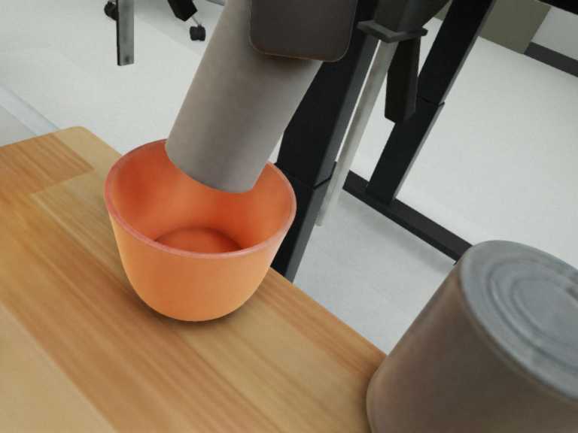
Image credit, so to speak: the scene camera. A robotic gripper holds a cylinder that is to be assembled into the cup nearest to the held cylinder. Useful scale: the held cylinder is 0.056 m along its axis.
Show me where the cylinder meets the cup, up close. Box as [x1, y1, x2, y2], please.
[20, 10, 380, 370]
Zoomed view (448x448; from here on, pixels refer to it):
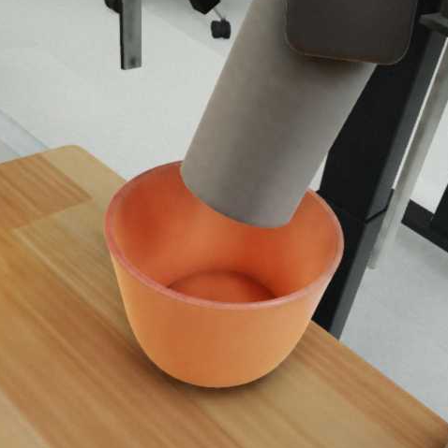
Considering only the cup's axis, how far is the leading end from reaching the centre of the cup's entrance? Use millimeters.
8.7 mm
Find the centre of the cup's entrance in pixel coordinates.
(231, 220)
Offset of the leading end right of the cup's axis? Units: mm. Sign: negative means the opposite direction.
0.6
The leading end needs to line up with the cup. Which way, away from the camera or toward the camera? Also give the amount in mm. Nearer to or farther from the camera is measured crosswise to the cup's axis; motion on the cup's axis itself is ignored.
away, 0.3 mm
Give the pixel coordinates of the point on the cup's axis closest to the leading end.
(234, 192)
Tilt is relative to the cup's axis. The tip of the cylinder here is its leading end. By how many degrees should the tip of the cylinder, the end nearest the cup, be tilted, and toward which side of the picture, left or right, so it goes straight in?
17° to the right
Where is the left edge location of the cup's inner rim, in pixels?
(115, 205)
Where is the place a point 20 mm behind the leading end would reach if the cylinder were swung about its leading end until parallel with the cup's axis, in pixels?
(246, 117)
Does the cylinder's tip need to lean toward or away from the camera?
It needs to lean away from the camera.
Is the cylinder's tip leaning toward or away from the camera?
It's leaning toward the camera.
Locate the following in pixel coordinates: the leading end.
(237, 193)
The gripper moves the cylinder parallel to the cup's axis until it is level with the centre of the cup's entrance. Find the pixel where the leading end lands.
(233, 221)
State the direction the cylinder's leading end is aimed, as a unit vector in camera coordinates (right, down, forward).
[-0.49, 0.76, 0.43]
